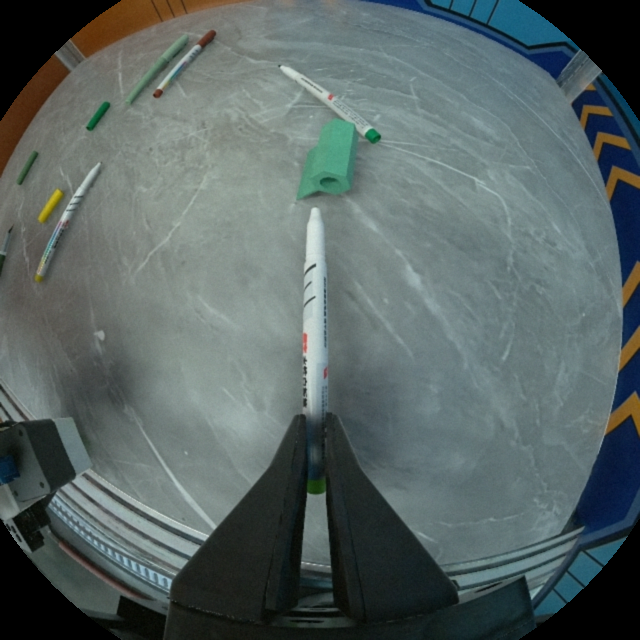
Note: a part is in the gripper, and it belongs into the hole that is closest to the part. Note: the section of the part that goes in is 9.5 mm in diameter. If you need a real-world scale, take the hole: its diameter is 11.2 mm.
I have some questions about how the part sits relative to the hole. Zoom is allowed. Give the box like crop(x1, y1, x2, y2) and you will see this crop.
crop(270, 130, 410, 270)
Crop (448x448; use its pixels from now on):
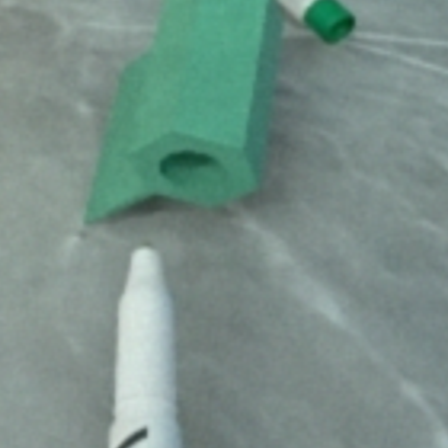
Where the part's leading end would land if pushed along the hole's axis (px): (162, 164)

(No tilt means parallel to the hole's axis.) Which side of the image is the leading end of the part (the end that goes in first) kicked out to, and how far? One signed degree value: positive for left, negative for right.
9°

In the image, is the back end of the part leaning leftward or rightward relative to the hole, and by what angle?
Rightward, 9°
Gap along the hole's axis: 16 mm
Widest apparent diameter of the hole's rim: 69 px
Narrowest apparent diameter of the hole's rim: 37 px
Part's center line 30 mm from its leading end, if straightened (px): (111, 421)
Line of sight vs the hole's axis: 55°

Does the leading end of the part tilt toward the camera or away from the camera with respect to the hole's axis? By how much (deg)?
Away, 8°

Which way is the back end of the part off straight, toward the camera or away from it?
Toward the camera, by 8°.
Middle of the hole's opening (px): (193, 171)

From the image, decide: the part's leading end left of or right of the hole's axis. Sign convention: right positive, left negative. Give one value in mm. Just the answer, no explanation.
-5

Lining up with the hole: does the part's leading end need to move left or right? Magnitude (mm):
Right, 5 mm
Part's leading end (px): (146, 243)
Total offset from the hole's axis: 5 mm
